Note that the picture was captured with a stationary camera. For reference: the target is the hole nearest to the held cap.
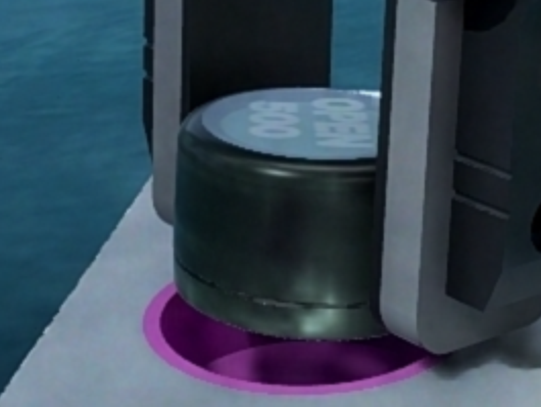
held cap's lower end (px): (306, 284)
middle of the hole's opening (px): (305, 315)
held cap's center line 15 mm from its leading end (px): (310, 156)
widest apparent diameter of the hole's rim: 294 px
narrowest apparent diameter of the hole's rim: 132 px
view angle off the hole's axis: 64°
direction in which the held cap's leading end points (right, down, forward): [0.00, 0.98, 0.21]
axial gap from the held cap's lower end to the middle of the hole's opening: 3.7 mm
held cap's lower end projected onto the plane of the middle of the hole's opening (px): (308, 315)
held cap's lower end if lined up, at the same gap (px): (302, 284)
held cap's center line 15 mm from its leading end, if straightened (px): (298, 158)
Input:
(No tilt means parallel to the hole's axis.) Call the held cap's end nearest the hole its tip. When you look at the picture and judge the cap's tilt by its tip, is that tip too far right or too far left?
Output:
The tip is too far left.
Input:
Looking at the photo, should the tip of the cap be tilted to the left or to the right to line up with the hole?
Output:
To the right.
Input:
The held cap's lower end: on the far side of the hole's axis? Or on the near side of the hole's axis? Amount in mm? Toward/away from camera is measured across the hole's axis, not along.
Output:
near side, 0.2 mm
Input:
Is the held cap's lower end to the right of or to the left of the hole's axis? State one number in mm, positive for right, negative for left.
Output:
+0.4
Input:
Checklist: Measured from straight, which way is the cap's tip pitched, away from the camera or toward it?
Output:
The tip is pitched 2° toward the camera.
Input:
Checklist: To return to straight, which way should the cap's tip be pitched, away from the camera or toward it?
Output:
The tip should be pitched 2° away from the camera.
